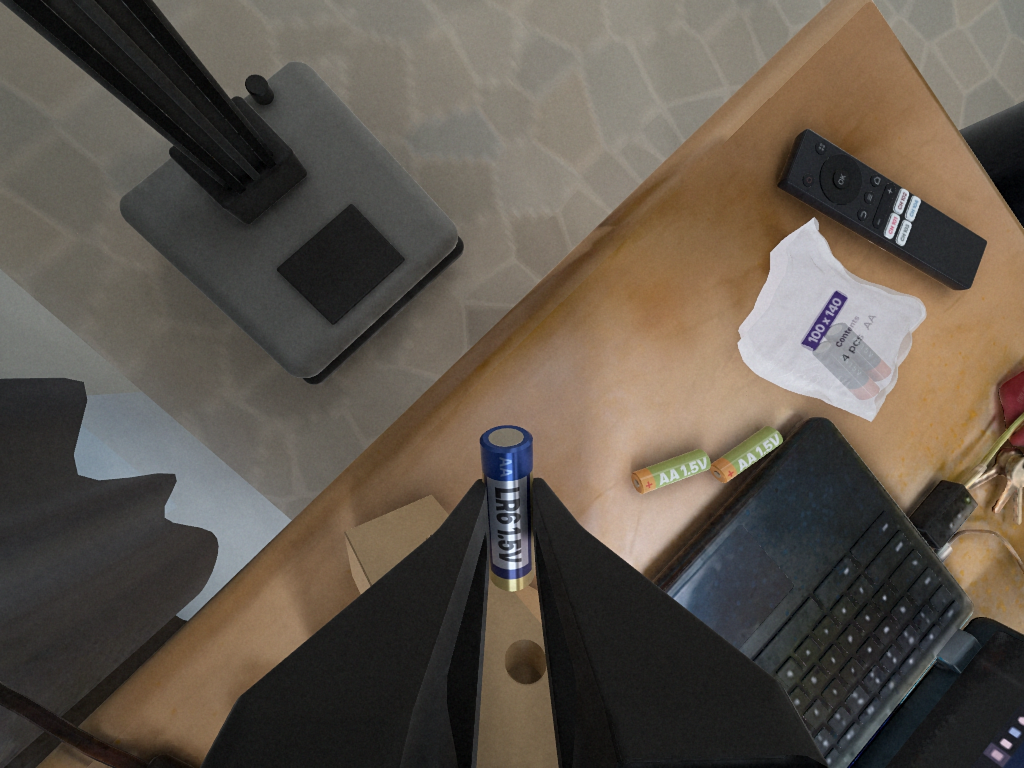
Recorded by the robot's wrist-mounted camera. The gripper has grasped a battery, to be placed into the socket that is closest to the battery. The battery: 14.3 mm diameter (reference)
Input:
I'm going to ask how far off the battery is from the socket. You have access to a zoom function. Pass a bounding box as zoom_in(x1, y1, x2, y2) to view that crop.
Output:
zoom_in(370, 420, 690, 740)
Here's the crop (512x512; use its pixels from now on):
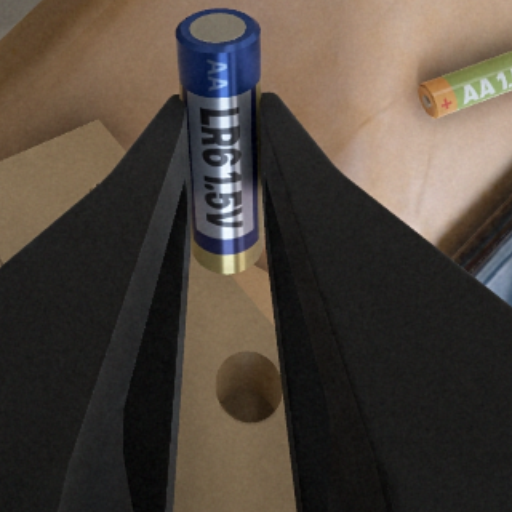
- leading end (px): [227, 246]
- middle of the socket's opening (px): [248, 385]
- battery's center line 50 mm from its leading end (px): [217, 28]
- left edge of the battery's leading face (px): [191, 245]
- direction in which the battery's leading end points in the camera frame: [0.03, 0.92, 0.38]
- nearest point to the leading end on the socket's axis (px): [258, 255]
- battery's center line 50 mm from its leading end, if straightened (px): [237, 32]
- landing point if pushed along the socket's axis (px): [221, 376]
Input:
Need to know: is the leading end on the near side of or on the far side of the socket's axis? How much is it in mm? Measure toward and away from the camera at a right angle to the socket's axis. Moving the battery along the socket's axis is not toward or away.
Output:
far side, 1 mm
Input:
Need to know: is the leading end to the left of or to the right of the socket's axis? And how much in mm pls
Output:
left, 6 mm
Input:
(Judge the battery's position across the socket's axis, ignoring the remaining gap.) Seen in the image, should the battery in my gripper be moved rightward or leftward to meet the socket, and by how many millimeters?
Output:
Rightward, 6 mm
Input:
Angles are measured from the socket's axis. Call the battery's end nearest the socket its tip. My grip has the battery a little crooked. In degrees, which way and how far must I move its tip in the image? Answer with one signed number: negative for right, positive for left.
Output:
4°
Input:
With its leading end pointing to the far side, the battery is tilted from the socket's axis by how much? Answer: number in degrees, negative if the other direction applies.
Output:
-1
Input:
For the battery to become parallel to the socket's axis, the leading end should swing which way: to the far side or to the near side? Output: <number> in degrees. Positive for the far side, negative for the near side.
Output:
1
